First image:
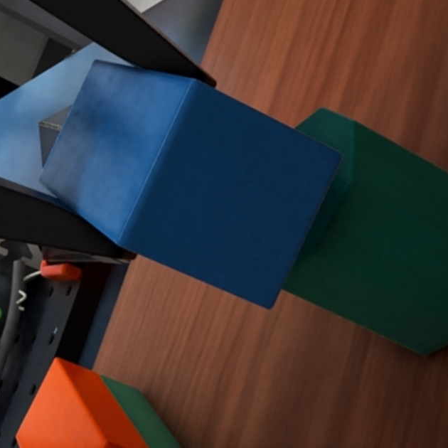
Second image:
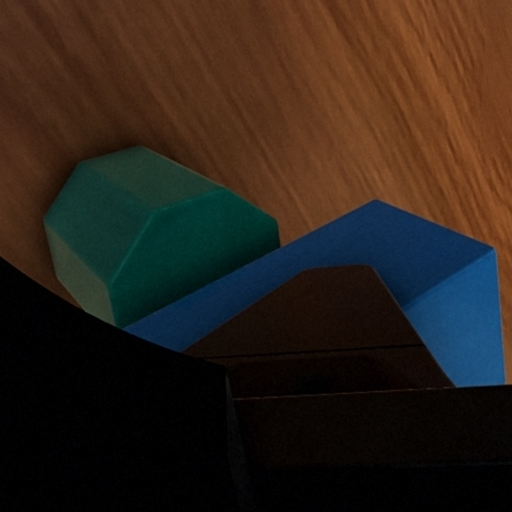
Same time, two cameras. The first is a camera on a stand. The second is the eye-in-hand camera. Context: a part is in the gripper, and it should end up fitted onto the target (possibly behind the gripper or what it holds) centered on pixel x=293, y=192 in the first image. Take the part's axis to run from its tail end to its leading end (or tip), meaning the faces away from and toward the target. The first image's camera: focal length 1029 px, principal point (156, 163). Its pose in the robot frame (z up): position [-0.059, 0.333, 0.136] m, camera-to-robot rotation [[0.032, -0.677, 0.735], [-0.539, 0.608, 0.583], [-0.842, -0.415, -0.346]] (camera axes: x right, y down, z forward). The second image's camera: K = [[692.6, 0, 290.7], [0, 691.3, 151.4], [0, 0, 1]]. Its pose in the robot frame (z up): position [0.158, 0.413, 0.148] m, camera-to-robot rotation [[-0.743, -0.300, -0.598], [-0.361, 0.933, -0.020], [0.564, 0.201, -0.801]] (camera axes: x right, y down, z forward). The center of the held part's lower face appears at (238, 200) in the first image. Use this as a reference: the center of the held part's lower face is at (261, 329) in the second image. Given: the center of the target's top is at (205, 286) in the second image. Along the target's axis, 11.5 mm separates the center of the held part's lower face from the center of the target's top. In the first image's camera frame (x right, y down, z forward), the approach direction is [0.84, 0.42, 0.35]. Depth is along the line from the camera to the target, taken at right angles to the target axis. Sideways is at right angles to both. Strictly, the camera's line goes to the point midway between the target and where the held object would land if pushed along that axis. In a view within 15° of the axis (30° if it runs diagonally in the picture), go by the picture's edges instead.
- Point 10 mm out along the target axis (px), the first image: (251, 170)
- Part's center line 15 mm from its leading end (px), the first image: (170, 168)
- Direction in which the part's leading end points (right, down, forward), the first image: [0.85, 0.40, 0.35]
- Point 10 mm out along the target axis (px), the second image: (232, 306)
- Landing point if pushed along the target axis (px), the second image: (229, 305)
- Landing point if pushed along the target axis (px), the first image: (287, 224)
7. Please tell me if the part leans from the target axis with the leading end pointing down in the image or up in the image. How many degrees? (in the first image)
1° up
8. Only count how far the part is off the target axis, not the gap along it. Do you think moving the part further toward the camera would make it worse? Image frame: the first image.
Yes
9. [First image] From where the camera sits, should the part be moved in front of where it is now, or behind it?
behind
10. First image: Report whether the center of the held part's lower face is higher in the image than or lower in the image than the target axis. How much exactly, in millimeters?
6.1 mm lower
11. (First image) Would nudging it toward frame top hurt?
No
